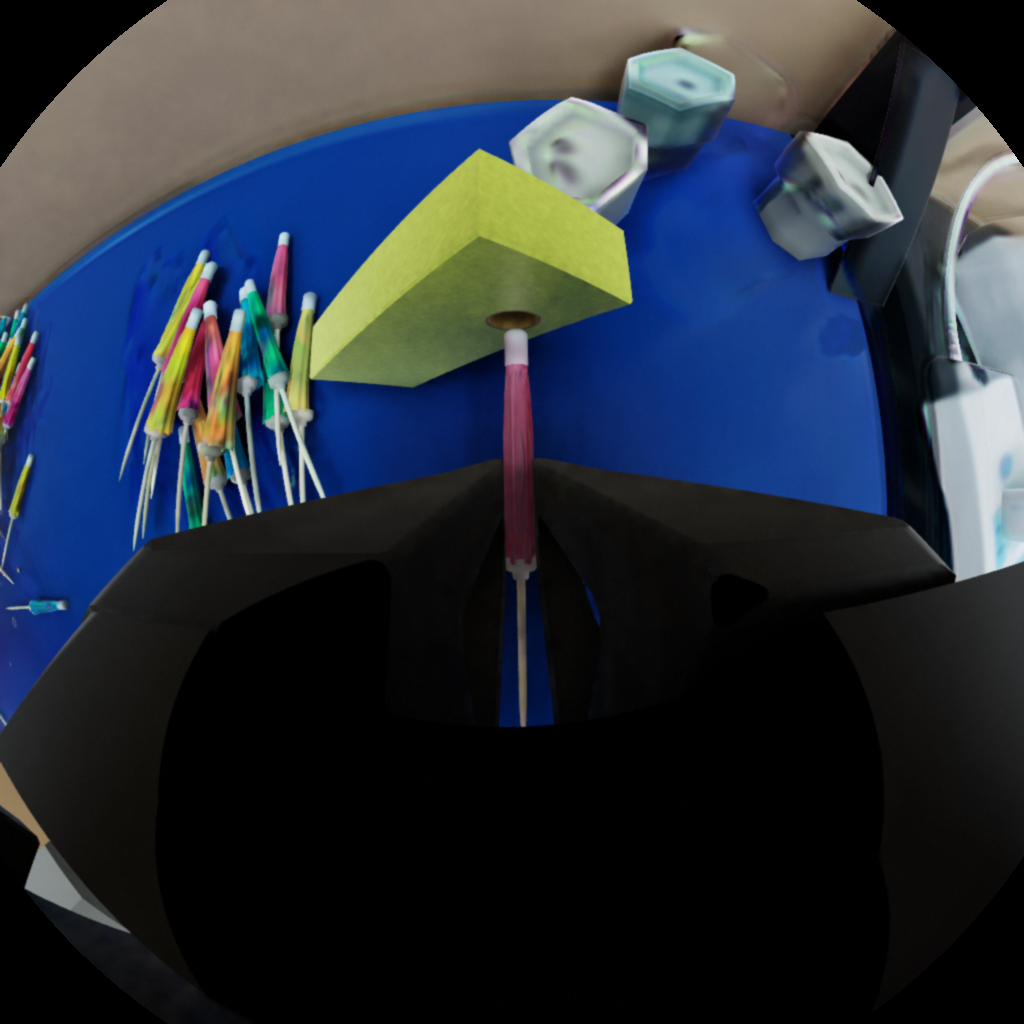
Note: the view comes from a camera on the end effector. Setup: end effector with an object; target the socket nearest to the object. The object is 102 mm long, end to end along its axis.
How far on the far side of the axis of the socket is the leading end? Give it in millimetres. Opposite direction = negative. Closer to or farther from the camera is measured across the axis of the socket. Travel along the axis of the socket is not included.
+1.7
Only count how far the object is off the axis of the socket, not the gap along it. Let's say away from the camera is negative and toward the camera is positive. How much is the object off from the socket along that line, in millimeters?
-1.7 mm
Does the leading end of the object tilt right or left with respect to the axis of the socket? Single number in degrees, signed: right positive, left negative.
+0.4
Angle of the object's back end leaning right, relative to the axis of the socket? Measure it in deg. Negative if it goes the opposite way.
-0.4
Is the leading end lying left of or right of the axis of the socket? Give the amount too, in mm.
0.5 mm right
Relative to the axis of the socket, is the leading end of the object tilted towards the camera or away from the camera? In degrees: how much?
5.3 degrees towards
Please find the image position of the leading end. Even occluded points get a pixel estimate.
(515, 329)
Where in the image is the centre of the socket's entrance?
(513, 320)
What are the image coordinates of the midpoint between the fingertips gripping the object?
(518, 486)
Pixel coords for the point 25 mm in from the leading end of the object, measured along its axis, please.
(518, 442)
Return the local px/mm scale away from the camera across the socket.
1.7
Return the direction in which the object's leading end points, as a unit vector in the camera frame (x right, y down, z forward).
[-0.02, -0.99, -0.16]
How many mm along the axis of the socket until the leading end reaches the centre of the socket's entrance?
1.6 mm
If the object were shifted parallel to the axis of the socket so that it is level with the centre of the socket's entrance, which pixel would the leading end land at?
(515, 323)
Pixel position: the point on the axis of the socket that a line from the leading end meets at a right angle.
(513, 327)
